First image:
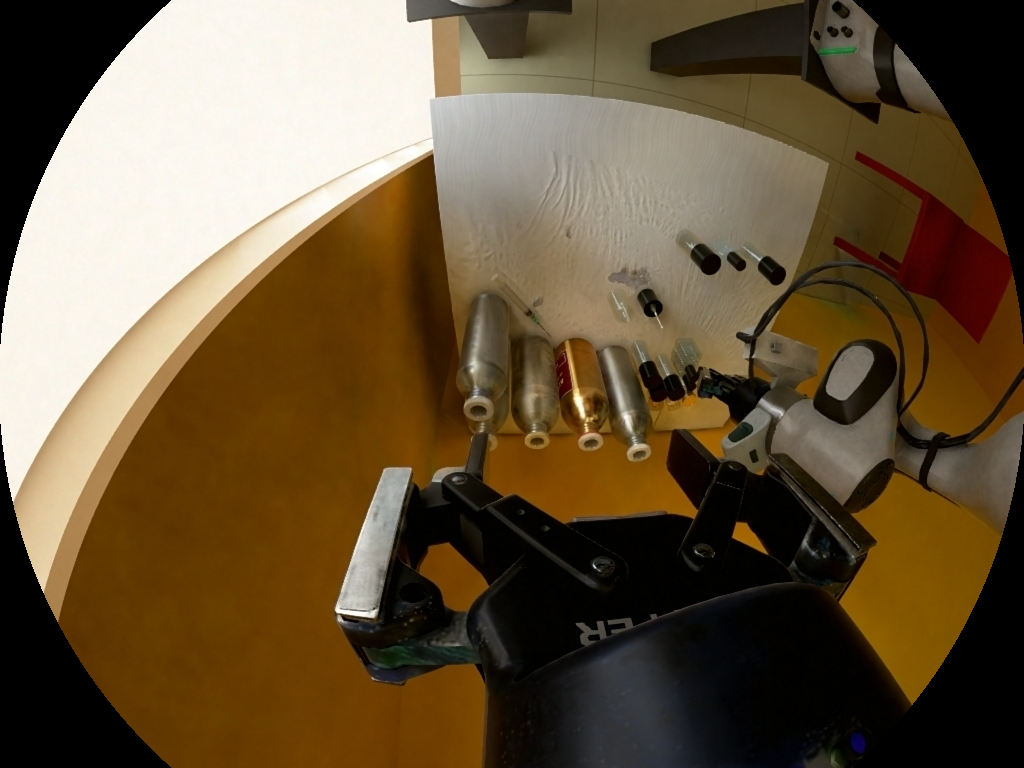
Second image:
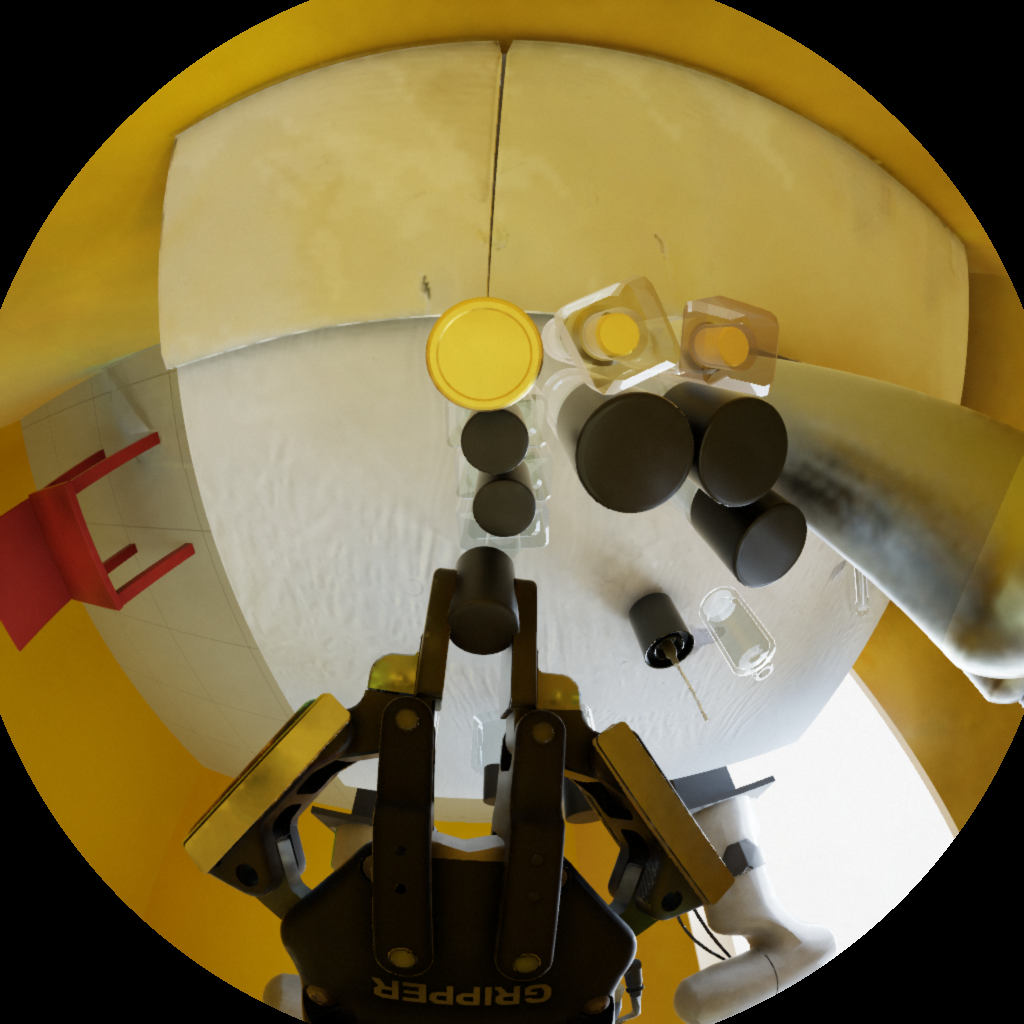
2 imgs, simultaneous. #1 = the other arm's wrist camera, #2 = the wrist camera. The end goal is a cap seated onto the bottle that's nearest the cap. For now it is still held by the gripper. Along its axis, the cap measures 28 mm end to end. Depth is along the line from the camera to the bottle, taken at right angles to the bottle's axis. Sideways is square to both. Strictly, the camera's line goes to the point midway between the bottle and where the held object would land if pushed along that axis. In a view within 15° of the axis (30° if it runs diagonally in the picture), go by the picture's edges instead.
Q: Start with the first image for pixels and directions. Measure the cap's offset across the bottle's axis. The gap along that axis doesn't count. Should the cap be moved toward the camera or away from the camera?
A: toward the camera
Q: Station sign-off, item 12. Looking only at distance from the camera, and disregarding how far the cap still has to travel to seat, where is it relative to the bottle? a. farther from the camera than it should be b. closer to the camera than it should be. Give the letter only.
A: a
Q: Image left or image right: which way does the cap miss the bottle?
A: Image right
